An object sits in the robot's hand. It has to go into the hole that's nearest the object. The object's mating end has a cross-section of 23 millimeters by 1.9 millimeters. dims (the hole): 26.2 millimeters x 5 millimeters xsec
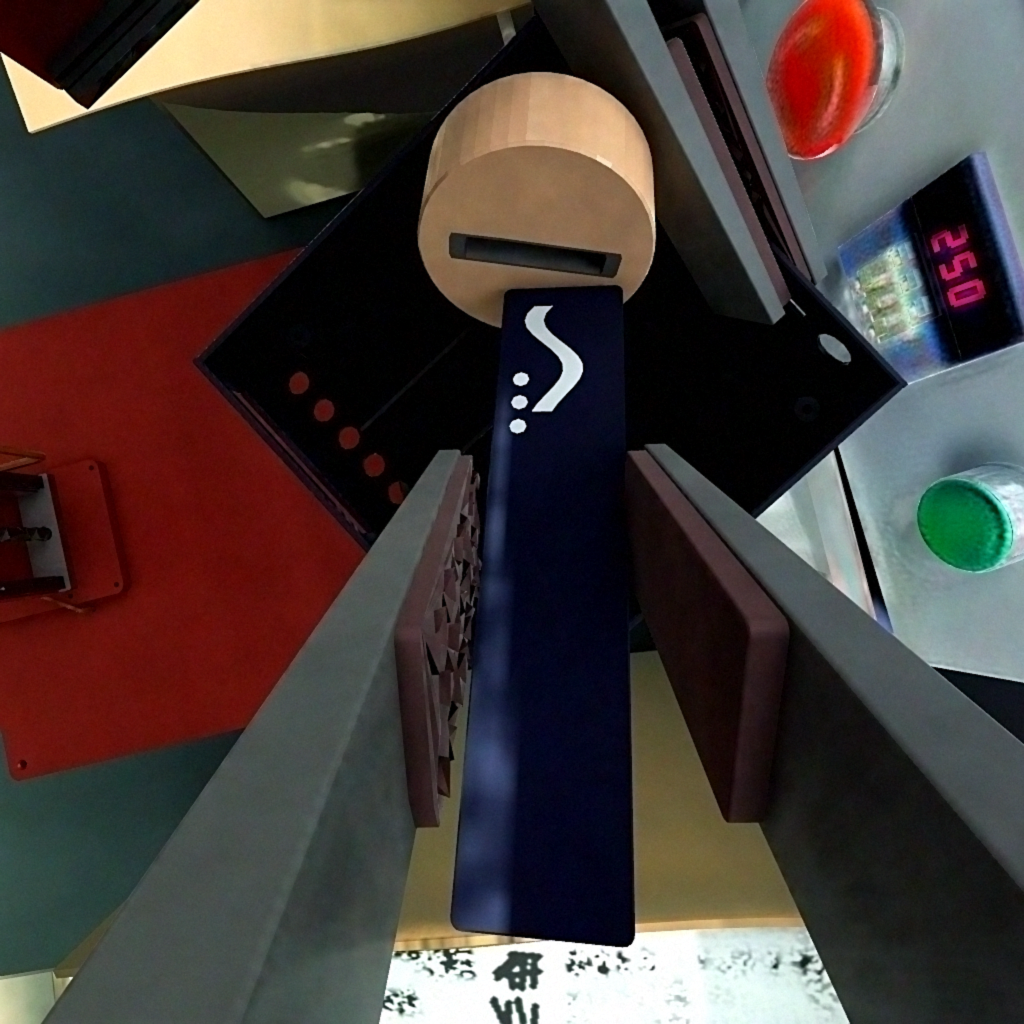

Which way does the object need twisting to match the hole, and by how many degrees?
Clockwise, 12°
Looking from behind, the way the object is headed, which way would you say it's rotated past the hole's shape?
Counterclockwise.
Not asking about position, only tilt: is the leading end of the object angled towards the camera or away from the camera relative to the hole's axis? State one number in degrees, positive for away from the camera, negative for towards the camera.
1
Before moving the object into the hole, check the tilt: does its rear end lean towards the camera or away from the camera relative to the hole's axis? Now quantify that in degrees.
Towards, 1°
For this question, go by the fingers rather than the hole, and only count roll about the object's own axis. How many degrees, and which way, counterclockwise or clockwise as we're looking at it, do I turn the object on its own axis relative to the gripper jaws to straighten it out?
5 degrees clockwise
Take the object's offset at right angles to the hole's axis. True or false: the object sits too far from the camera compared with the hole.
True
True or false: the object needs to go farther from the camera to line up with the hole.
False
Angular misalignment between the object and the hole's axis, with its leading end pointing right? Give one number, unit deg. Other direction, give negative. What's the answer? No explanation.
-1
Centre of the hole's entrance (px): (534, 255)
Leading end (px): (563, 289)
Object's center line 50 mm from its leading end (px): (556, 523)
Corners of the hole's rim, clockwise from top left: (464, 235), (607, 254), (601, 274), (463, 257)
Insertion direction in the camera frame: [0.07, -0.91, 0.40]
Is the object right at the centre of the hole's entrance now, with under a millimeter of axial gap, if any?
Yes
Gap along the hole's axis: 0 mm
